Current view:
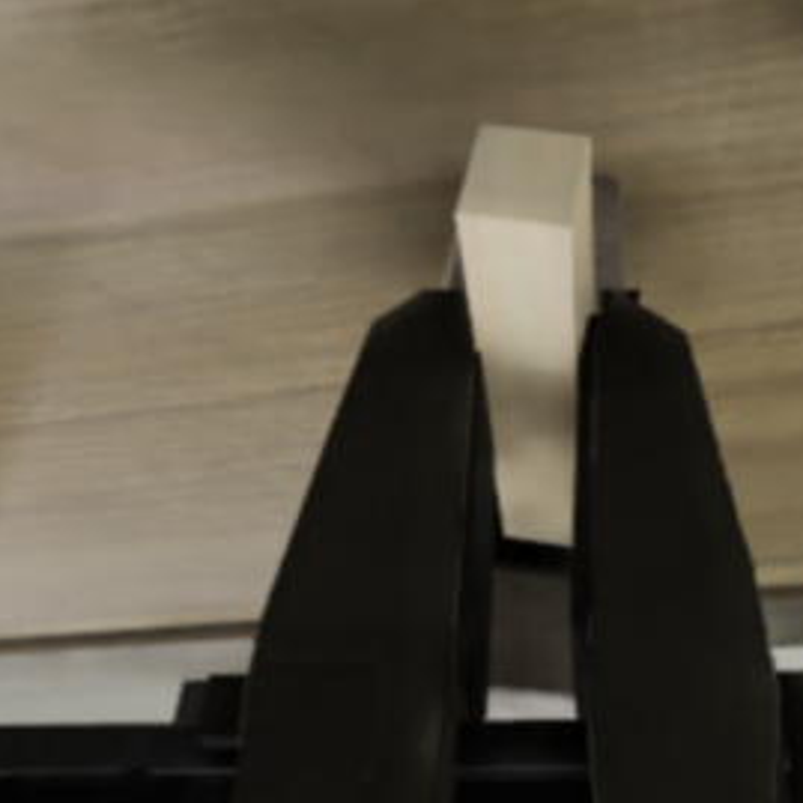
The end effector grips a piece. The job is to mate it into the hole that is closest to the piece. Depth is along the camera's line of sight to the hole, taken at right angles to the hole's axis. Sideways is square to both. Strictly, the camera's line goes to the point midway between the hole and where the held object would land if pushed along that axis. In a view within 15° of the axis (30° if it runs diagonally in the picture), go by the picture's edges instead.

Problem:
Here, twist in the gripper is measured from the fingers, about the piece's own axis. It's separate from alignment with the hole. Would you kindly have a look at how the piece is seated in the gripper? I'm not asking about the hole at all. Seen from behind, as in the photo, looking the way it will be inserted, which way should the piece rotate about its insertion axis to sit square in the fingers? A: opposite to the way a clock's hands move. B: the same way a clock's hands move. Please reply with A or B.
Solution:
A
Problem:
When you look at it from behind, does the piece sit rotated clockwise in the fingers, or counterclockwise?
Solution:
clockwise
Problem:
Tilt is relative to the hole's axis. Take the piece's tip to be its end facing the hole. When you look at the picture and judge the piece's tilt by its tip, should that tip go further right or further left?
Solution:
The tip should go further left.
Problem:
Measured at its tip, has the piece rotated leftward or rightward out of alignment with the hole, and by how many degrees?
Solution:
Rightward, 12°
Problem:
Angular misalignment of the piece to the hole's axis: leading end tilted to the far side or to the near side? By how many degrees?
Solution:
Far side, 7°
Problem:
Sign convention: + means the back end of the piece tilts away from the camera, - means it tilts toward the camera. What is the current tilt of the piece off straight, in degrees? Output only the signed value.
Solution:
-7
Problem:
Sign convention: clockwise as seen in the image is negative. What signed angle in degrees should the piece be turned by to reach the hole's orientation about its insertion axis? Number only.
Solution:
7
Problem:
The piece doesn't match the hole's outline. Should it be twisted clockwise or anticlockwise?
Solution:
anticlockwise
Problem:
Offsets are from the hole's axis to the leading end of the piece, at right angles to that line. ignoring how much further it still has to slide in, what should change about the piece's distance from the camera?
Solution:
make it closer
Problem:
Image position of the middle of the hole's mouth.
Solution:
(523, 516)
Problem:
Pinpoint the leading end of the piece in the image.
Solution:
(551, 502)
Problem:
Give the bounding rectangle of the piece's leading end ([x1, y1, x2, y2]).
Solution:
[503, 457, 597, 549]
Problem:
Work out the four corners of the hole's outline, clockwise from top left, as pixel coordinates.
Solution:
(482, 465), (570, 477), (566, 569), (473, 558)
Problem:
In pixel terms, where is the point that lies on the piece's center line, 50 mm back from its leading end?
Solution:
(533, 289)
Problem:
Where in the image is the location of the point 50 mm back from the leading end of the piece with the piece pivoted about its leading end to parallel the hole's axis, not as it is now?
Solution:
(653, 284)
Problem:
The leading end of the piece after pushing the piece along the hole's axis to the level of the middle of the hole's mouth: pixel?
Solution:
(545, 515)
